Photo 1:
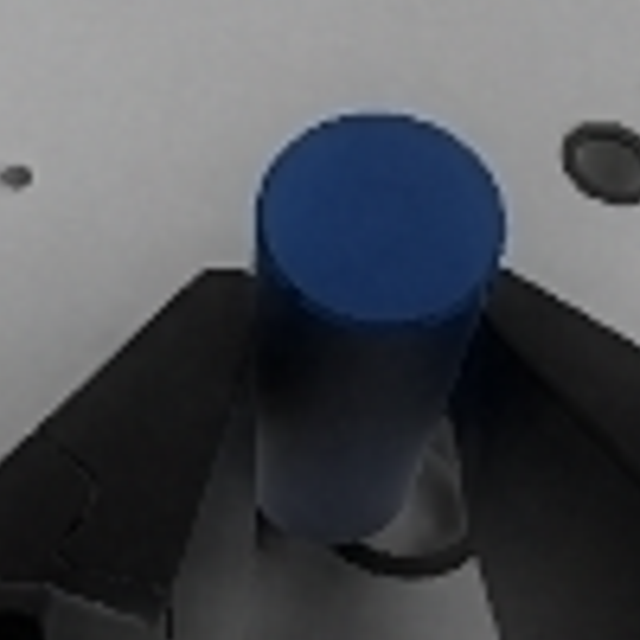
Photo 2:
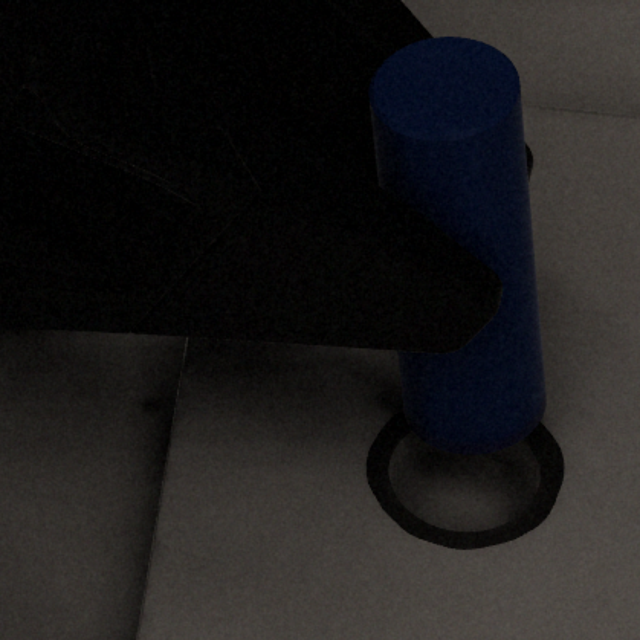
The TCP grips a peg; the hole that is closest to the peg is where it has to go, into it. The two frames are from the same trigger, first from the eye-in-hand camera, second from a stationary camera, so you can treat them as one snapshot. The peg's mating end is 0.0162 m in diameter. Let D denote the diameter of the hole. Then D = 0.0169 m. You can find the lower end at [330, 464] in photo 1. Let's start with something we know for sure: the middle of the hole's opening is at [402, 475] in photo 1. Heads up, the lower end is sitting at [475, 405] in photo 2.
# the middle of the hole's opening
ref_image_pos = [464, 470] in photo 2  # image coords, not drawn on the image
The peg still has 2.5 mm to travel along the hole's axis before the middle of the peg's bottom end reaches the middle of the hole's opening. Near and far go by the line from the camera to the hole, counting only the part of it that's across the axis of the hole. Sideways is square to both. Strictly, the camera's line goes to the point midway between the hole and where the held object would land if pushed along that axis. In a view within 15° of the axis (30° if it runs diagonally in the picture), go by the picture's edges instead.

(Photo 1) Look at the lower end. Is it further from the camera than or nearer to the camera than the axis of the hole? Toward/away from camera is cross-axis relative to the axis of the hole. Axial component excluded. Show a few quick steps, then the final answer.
Photo 1: lower end at [330, 464], hole at [402, 475]
Photo 2: lower end at [475, 405], hole at [464, 470]
Let g be the gap along the axis, d the offset away from photo 1's camera, and s the offset to the right in photo 1
s ≈ -6.8 mm
In photo 1 it looks -1.7 mm out along the axis: 0.48 g + 0.88 d + 0.05 s = -1.7
In photo 2 it looks 7.4 mm out along the axis: 0.61 g - 0.37 d - 0.7 s = 7.4
Solving: g = 2.5 mm, d = -2.9 mm
=> nearer
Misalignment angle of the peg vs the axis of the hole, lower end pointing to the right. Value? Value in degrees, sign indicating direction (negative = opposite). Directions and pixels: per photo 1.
+1
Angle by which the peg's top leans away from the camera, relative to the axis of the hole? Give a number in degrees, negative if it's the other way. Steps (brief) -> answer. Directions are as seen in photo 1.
If it were straight, the peg would be seen about 28° from end-on
It's seen about 19° from end-on
Its top leans 28 - 19 = 9° nearer to the camera, so its lower end points further from the camera
=> -9
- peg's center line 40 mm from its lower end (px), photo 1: [367, 280]
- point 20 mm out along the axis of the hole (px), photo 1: [445, 372]
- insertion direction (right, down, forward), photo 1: [-0.10, 0.68, 0.73]
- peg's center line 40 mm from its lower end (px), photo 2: [450, 148]
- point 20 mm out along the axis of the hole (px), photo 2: [473, 360]
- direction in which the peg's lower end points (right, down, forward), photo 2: [0.08, 0.69, 0.72]
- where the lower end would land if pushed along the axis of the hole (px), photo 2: [474, 419]
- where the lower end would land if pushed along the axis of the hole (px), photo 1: [326, 476]
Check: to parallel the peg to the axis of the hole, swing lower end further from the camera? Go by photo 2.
yes
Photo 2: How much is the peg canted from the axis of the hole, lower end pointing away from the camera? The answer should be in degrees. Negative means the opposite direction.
-5
